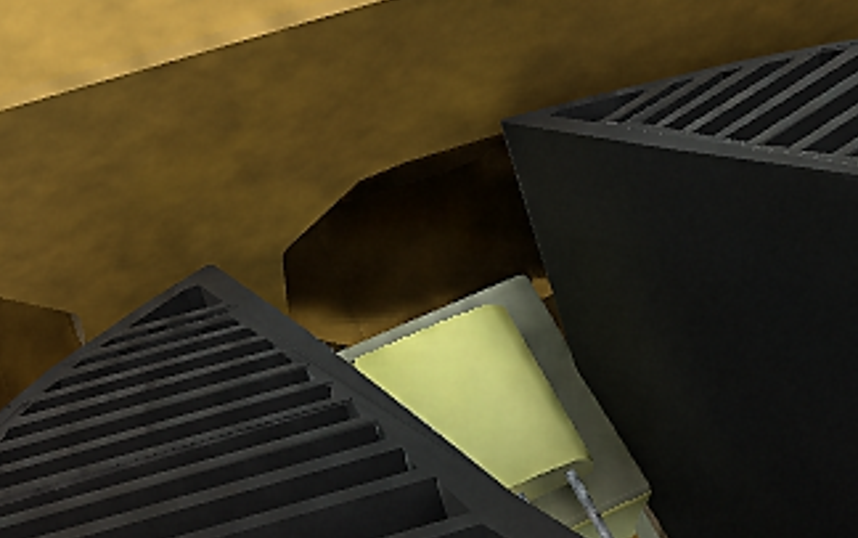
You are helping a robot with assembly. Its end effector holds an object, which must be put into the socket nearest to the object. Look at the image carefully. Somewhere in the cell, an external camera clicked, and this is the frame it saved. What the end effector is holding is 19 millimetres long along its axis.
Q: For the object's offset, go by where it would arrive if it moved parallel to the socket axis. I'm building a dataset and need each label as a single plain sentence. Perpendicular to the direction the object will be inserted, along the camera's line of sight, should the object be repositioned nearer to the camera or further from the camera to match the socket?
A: It should be repositioned nearer to the camera.
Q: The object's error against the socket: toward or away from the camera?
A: Away
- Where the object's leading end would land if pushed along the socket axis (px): (359, 305)
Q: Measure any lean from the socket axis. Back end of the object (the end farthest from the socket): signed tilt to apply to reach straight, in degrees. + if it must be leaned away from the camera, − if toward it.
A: -12°
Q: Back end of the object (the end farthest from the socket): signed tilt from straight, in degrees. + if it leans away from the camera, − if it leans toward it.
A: 12°
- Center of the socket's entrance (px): (461, 240)
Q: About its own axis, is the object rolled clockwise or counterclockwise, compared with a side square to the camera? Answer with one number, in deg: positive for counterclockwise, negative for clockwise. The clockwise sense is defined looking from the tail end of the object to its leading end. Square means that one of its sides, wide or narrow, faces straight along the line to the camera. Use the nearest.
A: -15
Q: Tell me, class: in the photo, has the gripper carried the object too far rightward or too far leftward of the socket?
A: It has carried it too far leftward.
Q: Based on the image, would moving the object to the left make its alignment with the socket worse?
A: Yes
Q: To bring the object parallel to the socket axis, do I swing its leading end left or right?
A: Right
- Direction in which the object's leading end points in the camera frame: [-0.43, -0.80, 0.42]
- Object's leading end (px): (380, 354)
